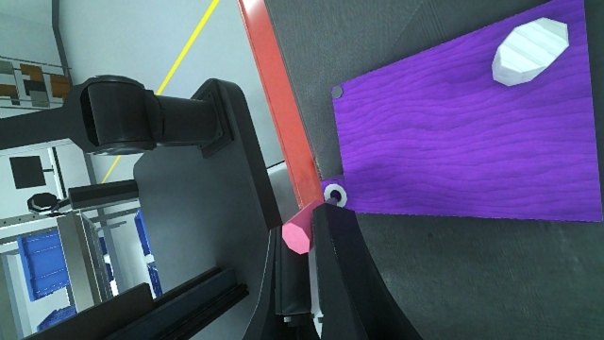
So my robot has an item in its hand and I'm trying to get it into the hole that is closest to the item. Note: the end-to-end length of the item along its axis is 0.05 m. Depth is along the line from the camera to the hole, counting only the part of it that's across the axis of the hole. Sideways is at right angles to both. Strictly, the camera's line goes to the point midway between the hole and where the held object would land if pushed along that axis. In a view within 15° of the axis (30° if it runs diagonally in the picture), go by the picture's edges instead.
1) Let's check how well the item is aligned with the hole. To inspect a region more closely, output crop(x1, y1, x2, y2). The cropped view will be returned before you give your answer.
crop(300, 150, 400, 250)
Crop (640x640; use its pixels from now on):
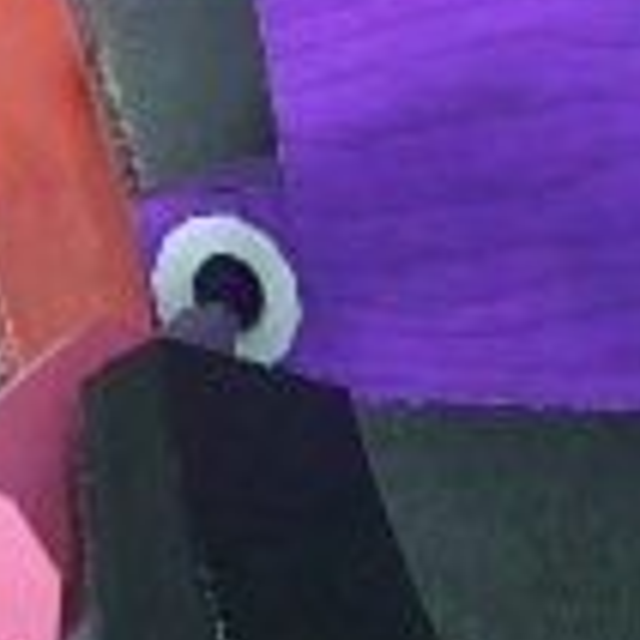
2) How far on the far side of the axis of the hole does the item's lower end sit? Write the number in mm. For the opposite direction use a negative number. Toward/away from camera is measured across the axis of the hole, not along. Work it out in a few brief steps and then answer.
Leading end at [222, 319], hole at [223, 295]
Gap along the axis ≈ 3.5 mm
Pushed straight in, it lands at [237, 311]
Its miss has a component of 5.3 px closer to the camera
Scale that way ≈ 7.2 px/mm
Offset = 5.3 / 7.2 = 0.7 mm
=> -0.7
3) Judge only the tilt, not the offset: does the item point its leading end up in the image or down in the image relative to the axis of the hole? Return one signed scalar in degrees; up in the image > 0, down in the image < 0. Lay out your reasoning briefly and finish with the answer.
Leading end at [222, 319]
30 mm back along its center line: [87, 451]
If it were straight, that would be at [72, 396]
The difference has a component of 55.7 px down in the image
At about 10.48 px/mm, that's 55.7 / 10.48 = 5.3 mm
Its back end leans asin(5.3 / 30) = 10° that way, so its leading end points up in the image
=> +10
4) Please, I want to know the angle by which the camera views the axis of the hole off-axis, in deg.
33°
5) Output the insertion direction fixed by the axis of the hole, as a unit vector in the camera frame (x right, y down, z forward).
[0.61, -0.14, 0.78]
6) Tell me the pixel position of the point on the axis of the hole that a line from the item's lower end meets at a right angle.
[208, 302]
